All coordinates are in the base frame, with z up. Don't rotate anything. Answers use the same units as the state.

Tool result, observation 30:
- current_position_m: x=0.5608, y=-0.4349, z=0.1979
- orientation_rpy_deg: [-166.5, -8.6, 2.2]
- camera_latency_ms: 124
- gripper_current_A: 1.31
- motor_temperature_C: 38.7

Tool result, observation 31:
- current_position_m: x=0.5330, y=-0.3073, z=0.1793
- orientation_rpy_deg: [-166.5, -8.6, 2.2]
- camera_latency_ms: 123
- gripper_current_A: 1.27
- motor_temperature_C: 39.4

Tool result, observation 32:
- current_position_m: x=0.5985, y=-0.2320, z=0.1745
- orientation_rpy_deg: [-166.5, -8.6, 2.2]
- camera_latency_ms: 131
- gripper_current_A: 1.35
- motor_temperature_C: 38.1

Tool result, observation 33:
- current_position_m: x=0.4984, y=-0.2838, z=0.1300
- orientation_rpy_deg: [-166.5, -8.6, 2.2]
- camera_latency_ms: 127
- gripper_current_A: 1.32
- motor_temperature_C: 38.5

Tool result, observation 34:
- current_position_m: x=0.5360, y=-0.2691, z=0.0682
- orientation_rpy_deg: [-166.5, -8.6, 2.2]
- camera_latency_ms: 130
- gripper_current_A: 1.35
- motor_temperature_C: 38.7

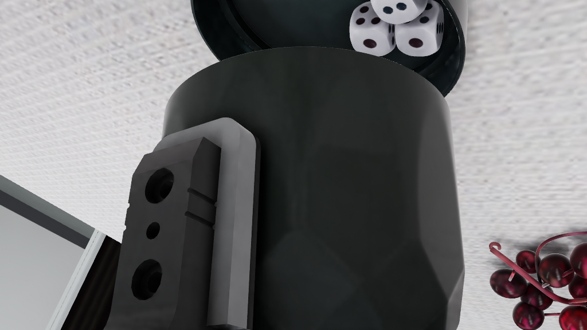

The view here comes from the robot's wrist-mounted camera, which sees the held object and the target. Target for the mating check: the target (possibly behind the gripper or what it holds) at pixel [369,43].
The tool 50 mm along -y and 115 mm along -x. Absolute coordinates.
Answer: x=0.4210, y=-0.3191, z=0.0682
